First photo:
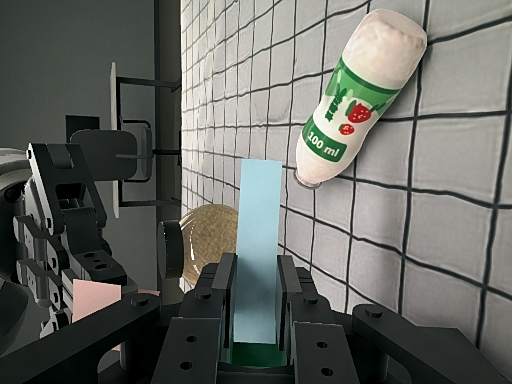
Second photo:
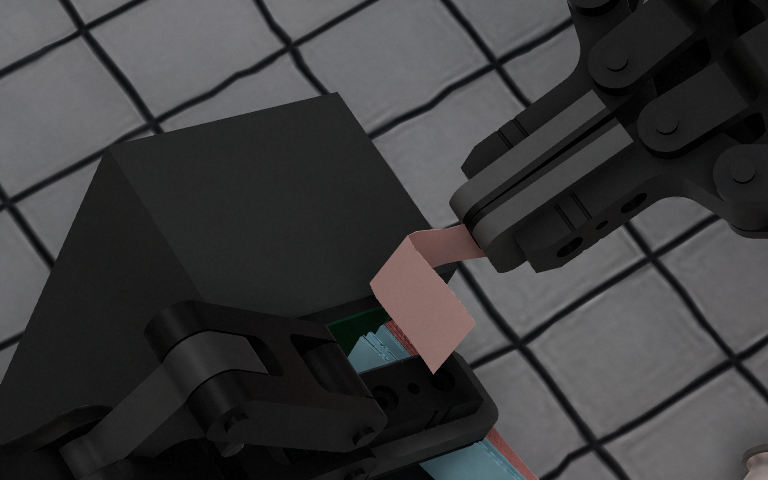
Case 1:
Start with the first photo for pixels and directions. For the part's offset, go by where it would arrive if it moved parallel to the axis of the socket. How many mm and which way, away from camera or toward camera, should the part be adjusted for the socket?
5 mm toward the camera.

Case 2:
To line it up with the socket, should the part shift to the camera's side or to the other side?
the camera's side

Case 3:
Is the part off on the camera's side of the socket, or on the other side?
the other side

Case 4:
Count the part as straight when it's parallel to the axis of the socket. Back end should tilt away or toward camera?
toward

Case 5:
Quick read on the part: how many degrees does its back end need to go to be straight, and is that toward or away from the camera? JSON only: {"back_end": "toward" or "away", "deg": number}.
{"back_end": "toward", "deg": 11}

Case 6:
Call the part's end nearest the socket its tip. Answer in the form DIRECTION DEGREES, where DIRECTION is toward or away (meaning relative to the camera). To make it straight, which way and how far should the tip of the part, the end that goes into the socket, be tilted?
away 11

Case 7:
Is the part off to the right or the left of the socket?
It's off to the left.
